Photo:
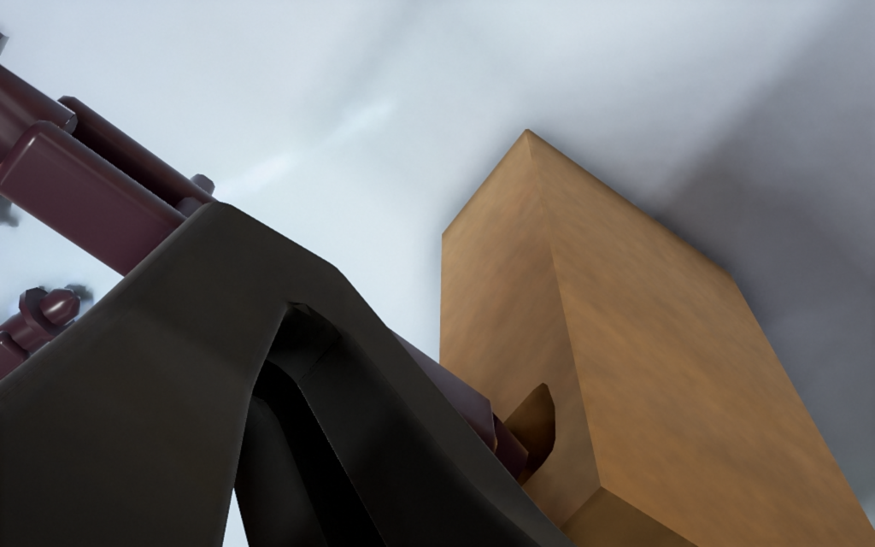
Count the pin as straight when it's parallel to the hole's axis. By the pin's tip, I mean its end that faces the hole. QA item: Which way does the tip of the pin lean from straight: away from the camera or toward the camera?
The tip leans 4.5° away from the camera.
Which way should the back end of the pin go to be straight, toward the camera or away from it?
Away from the camera, by 4.5°.
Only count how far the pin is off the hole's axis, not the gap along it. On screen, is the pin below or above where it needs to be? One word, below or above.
below
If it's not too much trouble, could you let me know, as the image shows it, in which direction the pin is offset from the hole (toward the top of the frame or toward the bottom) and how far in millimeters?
Toward the bottom of the frame, 3.0 mm
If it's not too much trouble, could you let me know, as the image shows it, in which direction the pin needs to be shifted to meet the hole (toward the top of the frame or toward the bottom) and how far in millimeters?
Toward the top of the frame, 3.0 mm
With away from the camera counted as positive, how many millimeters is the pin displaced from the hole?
-1.6 mm
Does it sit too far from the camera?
No.
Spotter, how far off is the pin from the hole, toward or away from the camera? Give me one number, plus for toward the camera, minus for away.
+1.6 mm
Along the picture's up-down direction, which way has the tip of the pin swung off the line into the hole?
Downward
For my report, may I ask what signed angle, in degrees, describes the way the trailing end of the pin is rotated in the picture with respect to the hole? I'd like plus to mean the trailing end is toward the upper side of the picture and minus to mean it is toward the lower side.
+3.1°
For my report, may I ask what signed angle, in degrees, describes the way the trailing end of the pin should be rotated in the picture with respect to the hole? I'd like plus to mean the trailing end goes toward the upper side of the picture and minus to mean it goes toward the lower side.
-3.1°
